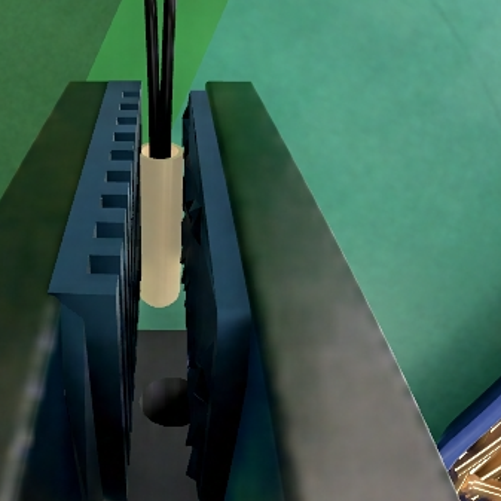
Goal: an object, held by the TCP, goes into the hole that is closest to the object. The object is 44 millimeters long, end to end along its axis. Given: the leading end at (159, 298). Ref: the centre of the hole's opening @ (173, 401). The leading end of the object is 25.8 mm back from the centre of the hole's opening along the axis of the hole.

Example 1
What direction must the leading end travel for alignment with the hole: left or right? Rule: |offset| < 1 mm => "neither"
Right

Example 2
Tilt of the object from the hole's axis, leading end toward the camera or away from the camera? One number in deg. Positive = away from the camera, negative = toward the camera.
0

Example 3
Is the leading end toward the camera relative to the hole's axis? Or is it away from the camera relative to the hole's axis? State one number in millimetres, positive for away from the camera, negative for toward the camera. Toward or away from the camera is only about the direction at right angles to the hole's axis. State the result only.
-3.2

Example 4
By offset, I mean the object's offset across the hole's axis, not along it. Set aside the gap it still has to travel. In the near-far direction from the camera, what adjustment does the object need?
Move it farther from the camera.

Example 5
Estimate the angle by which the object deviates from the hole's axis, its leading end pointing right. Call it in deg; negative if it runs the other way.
0

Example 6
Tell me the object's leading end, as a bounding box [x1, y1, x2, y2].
[139, 287, 179, 311]

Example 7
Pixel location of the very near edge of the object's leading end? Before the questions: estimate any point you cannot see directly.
(158, 311)

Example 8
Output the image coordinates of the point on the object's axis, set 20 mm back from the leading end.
(159, 173)

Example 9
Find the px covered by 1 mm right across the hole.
5.9

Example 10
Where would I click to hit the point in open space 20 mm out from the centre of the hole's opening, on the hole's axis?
(176, 315)

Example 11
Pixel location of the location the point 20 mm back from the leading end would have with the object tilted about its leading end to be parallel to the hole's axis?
(161, 172)

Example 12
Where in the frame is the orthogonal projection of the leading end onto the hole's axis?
(178, 285)

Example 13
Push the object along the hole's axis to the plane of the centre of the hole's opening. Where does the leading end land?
(157, 414)
